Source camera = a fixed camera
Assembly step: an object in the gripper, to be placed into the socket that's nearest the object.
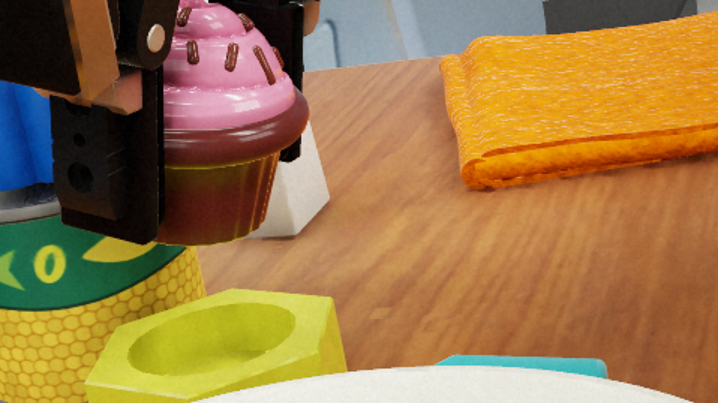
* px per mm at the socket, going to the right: 4.3
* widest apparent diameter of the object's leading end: 147 px
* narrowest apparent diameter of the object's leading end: 57 px
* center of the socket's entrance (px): (211, 337)
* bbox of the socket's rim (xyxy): [127, 302, 295, 375]
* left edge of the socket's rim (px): (126, 357)

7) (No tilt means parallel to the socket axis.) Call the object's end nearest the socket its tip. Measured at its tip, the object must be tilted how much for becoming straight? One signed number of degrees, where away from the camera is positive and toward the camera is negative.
-6°

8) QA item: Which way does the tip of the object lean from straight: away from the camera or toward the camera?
The tip leans 6° away from the camera.

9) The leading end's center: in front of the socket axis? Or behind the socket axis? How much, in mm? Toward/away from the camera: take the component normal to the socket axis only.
in front, 1.3 mm
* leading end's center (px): (192, 218)
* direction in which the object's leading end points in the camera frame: [-0.03, 0.92, 0.38]

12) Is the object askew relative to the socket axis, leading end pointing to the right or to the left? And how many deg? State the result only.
left, 11°

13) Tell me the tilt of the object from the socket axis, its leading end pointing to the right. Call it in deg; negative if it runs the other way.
-11
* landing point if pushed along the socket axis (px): (219, 337)
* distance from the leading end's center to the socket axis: 2.2 mm
